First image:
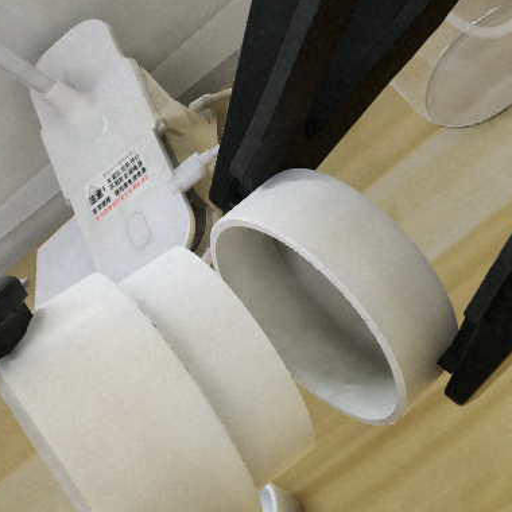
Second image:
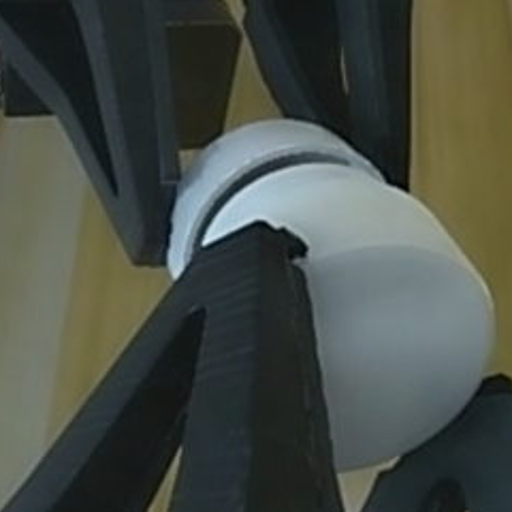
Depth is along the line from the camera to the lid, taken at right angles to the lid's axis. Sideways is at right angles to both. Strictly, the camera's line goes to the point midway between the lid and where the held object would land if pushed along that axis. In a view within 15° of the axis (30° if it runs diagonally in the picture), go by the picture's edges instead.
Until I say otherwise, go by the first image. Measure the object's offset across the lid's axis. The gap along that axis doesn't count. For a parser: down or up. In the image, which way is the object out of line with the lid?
up

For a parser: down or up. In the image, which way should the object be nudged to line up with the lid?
down

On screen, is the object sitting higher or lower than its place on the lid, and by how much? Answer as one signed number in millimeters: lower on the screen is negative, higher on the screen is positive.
+3.1 mm

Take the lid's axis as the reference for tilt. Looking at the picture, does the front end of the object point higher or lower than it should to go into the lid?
lower

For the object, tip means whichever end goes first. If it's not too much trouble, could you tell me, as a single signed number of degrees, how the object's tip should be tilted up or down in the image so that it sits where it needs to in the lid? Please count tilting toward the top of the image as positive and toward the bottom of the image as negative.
+7°

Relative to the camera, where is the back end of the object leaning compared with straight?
Away from the camera

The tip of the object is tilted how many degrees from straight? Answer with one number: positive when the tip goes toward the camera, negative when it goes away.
+6°

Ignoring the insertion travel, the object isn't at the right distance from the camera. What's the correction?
Move it farther from the camera.
